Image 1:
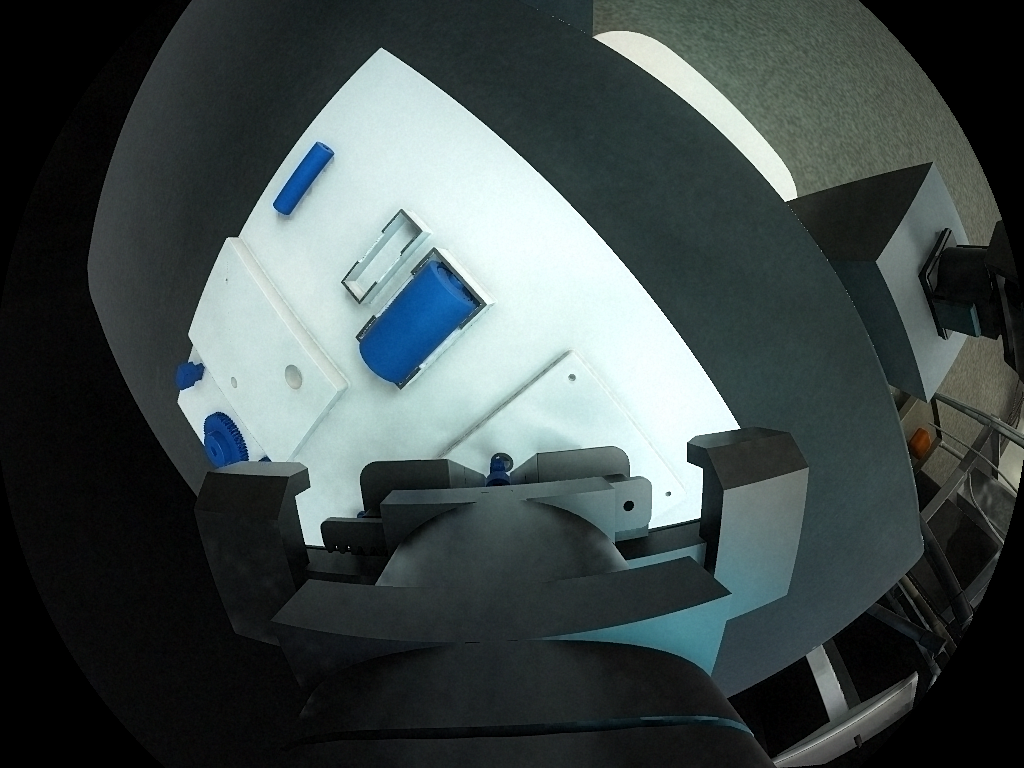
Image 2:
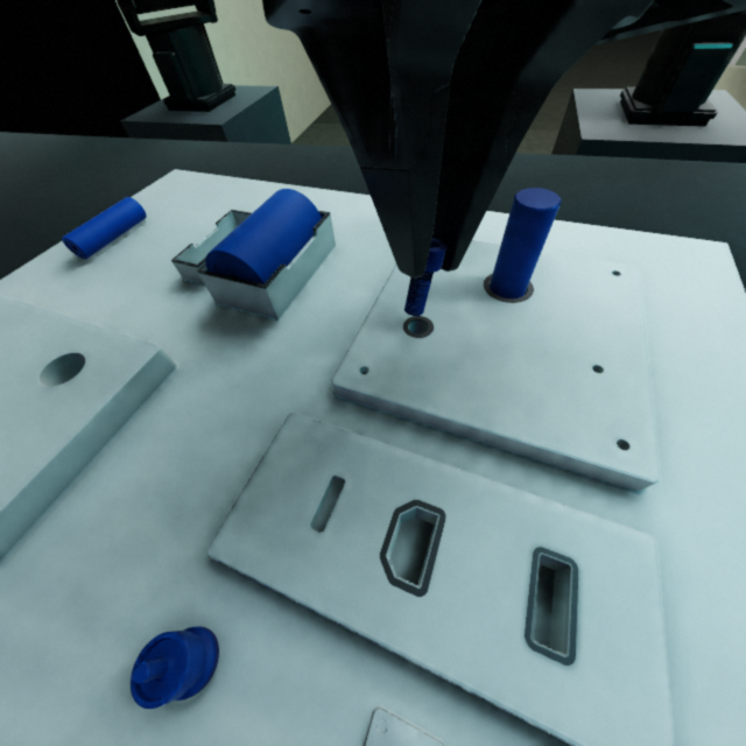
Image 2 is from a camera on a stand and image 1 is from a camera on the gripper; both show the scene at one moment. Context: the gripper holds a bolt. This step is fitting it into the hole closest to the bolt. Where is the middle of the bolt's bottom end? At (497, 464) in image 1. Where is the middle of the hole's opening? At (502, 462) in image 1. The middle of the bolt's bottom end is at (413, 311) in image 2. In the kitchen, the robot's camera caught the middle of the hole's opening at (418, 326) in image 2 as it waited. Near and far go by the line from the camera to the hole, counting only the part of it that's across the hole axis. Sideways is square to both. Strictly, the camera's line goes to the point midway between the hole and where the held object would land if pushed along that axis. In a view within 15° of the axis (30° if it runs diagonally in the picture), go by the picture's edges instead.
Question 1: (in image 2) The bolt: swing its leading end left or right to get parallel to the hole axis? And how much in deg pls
right, 8°

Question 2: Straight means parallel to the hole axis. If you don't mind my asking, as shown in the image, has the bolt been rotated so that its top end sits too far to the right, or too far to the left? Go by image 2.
Its top end sits 8° too far to the right.

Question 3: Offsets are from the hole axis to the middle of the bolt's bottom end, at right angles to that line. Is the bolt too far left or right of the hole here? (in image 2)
left

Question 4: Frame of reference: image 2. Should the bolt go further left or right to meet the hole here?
right

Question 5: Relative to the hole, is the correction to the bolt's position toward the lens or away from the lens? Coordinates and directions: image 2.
Toward the lens

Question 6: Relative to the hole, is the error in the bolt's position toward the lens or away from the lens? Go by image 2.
Away from the lens

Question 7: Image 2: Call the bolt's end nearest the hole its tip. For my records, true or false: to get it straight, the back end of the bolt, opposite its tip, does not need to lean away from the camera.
True

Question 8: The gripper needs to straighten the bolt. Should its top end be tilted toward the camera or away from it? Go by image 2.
toward
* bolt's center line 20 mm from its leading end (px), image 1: (498, 481)
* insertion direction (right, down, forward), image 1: [0.17, -0.29, 0.94]
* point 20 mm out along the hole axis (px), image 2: (420, 289)
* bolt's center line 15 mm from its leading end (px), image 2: (421, 277)
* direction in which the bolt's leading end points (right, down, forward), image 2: [-0.11, 0.72, 0.69]
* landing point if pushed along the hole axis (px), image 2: (413, 323)
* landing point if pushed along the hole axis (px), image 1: (500, 458)
